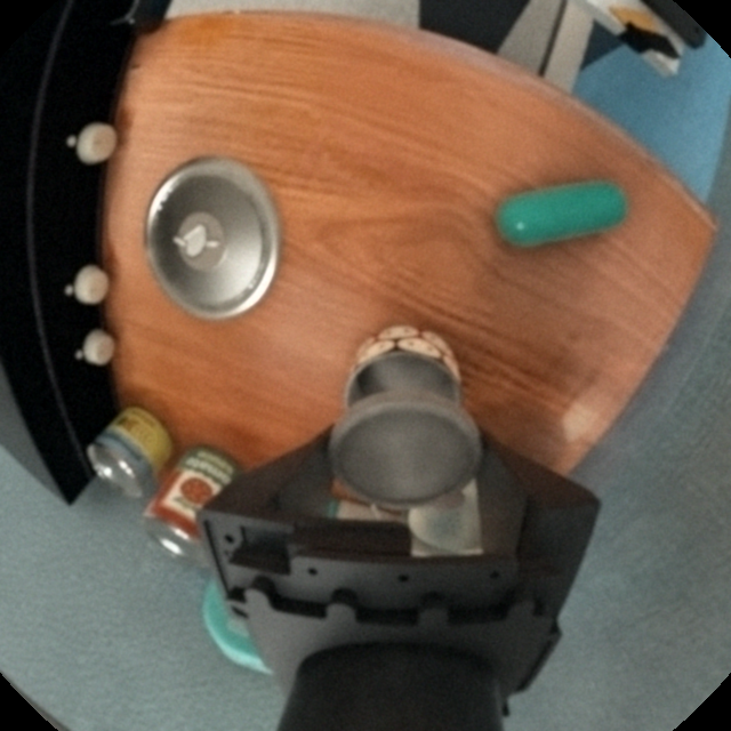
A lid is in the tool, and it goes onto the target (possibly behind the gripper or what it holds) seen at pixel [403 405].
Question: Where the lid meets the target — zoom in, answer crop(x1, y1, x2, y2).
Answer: crop(220, 300, 480, 560)
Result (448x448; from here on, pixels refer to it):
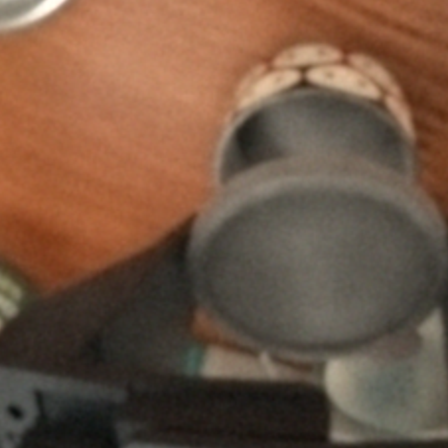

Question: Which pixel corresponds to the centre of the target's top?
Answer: (315, 181)

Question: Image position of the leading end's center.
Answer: (318, 259)

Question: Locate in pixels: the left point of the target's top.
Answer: (212, 174)

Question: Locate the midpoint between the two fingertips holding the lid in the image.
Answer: (323, 234)

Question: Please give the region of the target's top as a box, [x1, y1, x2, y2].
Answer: [212, 88, 419, 256]

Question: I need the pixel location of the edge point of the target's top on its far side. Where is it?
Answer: (310, 257)

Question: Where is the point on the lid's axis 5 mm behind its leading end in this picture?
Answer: (318, 273)

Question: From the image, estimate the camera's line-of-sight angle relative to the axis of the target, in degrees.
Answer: 36°

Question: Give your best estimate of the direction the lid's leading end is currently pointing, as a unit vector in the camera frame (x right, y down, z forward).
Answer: [0.09, -0.49, 0.87]

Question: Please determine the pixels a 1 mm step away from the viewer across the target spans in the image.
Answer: 2.7

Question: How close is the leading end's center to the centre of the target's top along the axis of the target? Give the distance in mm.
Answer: 31.5 mm

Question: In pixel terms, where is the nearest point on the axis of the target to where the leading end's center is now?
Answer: (310, 253)

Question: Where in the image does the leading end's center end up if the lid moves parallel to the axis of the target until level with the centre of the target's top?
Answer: (323, 187)

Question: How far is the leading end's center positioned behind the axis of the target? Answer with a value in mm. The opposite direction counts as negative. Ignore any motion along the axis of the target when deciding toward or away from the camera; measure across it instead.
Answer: 2.1

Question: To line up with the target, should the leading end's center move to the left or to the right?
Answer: left

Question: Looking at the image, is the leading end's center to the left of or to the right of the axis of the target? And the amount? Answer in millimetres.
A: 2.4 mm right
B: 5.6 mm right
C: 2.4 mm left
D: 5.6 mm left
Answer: A

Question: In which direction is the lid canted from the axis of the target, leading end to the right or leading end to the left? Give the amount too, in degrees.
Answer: left, 3°

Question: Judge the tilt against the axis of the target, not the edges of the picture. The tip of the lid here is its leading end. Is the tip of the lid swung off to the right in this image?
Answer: No.
